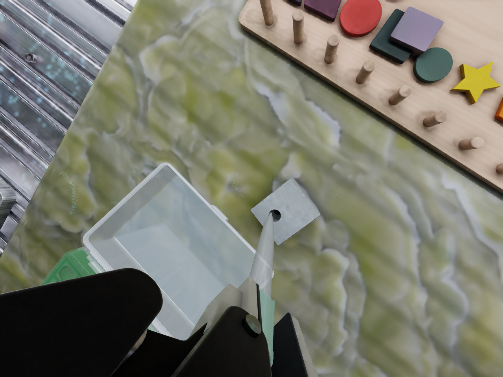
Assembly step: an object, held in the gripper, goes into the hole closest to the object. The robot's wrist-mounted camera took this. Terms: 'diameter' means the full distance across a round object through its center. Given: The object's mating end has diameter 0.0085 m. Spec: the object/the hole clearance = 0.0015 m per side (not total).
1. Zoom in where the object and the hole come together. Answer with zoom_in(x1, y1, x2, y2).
zoom_in(220, 150, 320, 250)
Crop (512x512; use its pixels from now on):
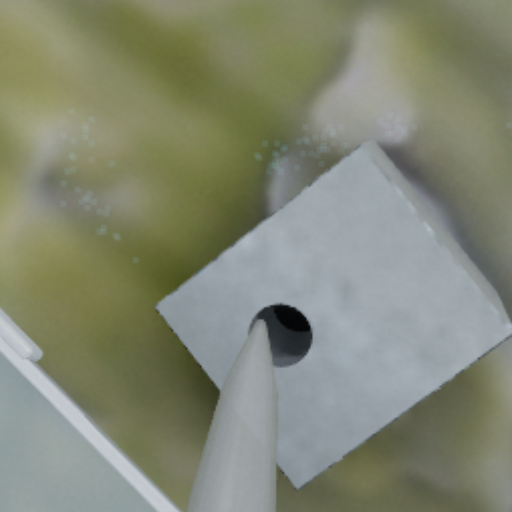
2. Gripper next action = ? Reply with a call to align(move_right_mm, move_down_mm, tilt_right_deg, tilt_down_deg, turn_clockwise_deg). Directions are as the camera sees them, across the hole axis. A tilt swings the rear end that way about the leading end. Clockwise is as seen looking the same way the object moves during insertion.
align(2.9, 2.8, -5, -7, 0)
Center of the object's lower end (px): x=260, y=324
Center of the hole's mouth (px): x=280, y=335
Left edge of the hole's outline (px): x=248, y=334
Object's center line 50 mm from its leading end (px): x=244, y=428
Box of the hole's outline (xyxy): [248, 303, 312, 367]
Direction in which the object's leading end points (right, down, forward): [0.12, -0.19, 0.97]
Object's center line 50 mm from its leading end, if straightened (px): x=214, y=381
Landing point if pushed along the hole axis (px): x=264, y=320
